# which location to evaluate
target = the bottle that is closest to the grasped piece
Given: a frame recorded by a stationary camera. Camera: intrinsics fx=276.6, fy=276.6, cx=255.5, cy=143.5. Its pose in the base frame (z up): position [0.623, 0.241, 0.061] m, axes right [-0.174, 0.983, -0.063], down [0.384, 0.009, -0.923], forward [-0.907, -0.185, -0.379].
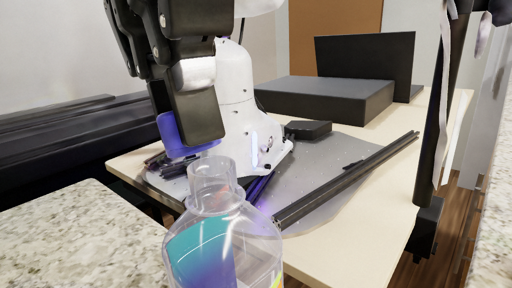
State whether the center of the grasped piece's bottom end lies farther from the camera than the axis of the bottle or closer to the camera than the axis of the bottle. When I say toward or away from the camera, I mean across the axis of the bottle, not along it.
Farther
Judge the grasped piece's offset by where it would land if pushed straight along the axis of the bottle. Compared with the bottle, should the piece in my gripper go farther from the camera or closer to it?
It should go closer to the camera.
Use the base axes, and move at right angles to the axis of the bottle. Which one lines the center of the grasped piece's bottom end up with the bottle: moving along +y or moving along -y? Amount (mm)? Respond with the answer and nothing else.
12.2 mm +y
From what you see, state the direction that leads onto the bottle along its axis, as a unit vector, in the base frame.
[0.00, 0.00, -1.00]
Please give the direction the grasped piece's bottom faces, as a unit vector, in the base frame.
[0.14, 0.22, -0.97]
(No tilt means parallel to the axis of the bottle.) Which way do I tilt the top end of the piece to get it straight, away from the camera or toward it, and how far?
Toward the camera, 13 degrees
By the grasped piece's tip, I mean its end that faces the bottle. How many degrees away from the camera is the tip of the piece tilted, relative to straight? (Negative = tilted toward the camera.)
-13°
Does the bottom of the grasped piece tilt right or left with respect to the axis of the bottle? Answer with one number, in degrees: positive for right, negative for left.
8
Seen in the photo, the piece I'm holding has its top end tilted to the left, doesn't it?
Yes
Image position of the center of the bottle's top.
(211, 165)
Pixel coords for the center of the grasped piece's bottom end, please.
(195, 148)
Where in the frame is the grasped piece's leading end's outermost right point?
(222, 141)
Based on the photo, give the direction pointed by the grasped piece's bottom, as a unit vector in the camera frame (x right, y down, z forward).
[0.25, 0.95, 0.20]
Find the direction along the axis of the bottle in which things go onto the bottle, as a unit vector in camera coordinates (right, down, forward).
[0.06, 0.92, 0.38]
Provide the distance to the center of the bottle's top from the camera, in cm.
14.6 cm
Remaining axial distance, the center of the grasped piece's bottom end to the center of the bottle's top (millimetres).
4.8 mm
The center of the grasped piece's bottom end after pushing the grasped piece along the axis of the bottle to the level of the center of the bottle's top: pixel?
(196, 156)
